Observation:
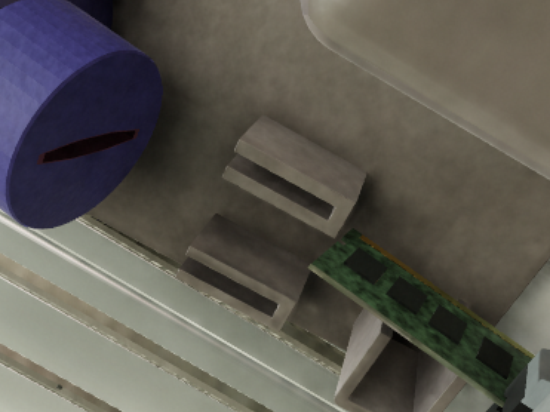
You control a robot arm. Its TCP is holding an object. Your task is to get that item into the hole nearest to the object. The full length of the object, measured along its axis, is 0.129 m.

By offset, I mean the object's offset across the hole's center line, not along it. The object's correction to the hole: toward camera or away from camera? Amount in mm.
Toward camera, 19 mm.
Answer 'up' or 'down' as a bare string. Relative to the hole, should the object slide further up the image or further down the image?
down
